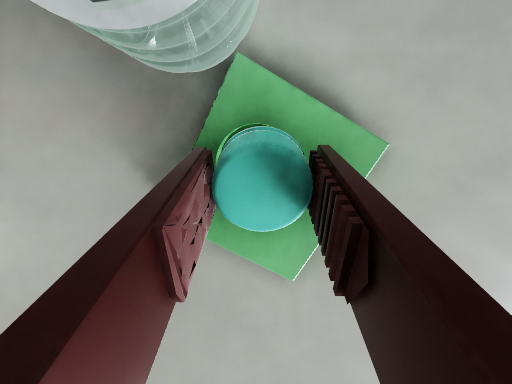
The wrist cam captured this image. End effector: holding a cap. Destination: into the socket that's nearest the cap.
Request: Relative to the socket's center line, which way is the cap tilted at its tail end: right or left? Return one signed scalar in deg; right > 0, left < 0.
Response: +0.1
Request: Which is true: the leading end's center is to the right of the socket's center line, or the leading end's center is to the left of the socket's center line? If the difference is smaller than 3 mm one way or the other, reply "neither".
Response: neither
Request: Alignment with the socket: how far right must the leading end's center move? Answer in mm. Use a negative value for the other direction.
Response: -2.3
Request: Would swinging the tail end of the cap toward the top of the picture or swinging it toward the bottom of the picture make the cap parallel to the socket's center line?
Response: up
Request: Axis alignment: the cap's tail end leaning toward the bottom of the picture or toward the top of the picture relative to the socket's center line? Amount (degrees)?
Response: down, 13.5°
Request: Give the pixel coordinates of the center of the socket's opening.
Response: (256, 165)
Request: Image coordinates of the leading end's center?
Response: (261, 170)
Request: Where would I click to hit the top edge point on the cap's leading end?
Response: (262, 126)
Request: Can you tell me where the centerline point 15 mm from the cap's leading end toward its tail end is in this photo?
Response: (262, 190)
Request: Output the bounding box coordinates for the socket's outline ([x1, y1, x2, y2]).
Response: [215, 123, 296, 204]
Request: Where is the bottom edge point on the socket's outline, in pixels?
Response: (256, 204)
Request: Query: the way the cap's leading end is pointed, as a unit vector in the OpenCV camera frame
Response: [0.01, -0.50, 0.87]
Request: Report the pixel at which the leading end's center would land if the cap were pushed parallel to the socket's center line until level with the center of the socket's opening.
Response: (261, 166)
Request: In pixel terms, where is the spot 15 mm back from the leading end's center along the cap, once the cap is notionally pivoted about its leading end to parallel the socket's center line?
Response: (262, 179)
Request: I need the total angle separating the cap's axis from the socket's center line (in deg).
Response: 13.5°
